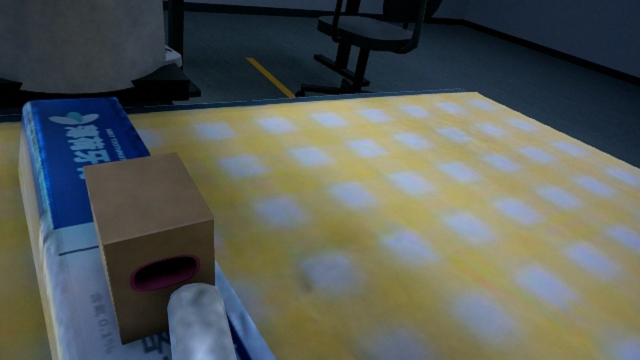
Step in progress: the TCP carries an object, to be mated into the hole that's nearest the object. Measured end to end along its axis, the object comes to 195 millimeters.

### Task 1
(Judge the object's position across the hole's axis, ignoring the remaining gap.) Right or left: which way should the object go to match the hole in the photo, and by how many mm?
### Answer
Left, 5.0 mm

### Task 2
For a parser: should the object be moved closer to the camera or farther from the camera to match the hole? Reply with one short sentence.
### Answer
It should be moved closer to the camera.

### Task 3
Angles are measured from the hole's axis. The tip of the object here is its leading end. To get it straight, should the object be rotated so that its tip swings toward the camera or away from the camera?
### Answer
Away from the camera

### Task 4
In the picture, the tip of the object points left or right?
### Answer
right

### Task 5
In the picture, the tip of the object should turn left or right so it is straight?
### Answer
left
